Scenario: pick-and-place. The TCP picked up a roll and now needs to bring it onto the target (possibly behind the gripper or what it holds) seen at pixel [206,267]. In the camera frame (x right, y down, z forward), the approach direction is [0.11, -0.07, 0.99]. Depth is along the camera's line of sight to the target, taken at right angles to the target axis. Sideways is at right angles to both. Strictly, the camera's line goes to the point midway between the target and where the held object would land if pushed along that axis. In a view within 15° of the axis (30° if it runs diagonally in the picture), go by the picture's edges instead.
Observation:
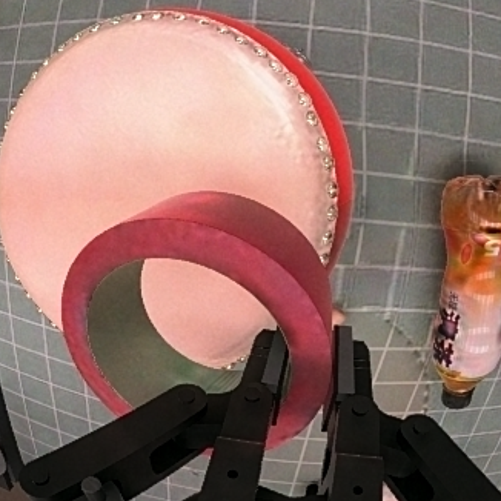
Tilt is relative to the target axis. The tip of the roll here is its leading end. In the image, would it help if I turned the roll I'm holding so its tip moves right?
No
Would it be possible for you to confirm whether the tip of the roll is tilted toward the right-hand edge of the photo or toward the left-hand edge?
It is tilted toward the right-hand edge.
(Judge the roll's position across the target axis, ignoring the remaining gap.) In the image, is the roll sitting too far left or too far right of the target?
Right
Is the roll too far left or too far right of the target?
right
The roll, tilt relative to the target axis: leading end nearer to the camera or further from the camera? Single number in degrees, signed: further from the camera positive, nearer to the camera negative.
-7
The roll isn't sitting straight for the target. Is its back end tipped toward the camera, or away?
Away
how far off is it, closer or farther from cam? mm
farther, 2.8 mm
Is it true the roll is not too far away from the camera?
No
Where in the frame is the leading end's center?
(216, 302)
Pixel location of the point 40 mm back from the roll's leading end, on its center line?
(186, 350)
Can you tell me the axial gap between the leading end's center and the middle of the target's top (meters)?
0.0243 m
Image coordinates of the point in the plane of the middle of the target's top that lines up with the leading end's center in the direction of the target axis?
(225, 283)
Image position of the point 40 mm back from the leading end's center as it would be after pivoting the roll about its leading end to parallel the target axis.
(196, 343)
